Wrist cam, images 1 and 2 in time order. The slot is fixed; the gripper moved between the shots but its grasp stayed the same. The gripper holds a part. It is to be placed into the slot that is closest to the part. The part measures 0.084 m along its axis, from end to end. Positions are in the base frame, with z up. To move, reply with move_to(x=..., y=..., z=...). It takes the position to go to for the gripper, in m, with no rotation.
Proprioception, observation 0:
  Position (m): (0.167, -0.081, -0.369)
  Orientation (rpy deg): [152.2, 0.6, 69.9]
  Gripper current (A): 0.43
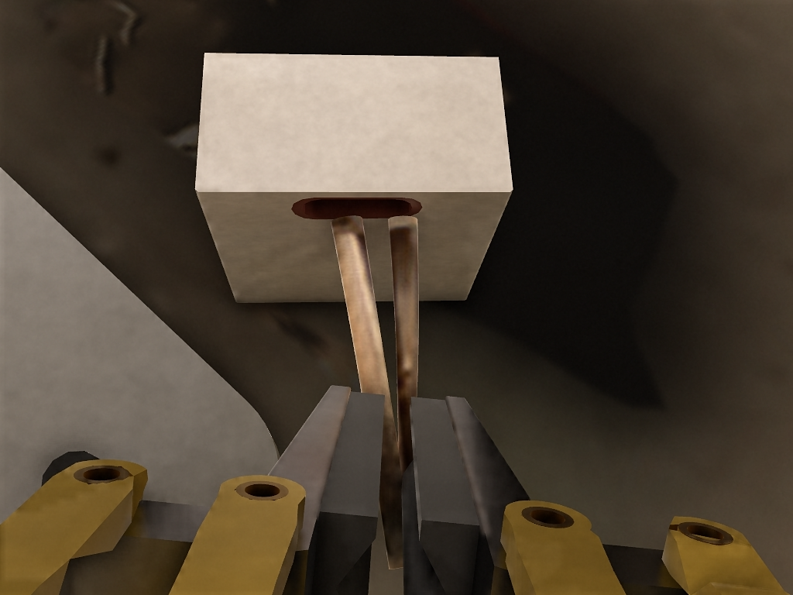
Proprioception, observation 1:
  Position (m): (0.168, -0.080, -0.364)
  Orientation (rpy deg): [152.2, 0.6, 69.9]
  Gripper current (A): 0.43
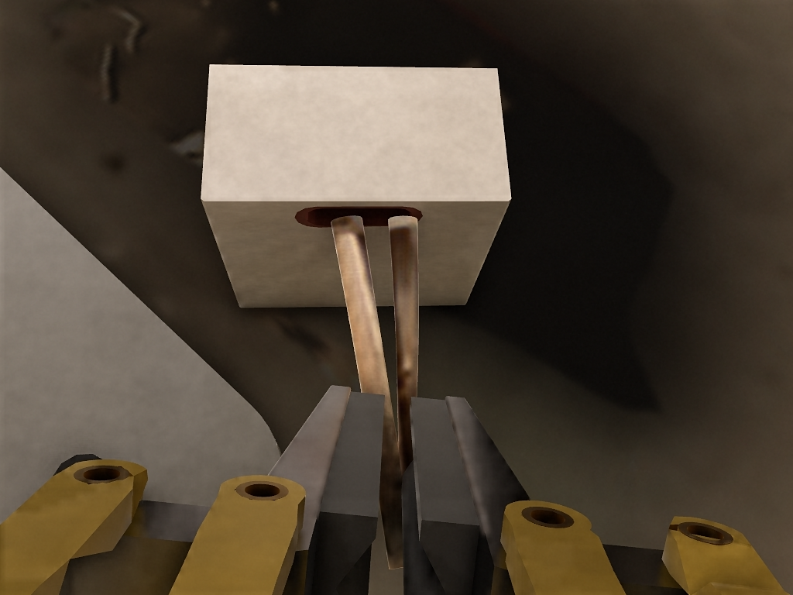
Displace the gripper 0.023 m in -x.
move_to(x=0.145, y=-0.080, z=-0.364)
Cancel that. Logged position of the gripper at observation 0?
(0.167, -0.081, -0.369)
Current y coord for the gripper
-0.080 m
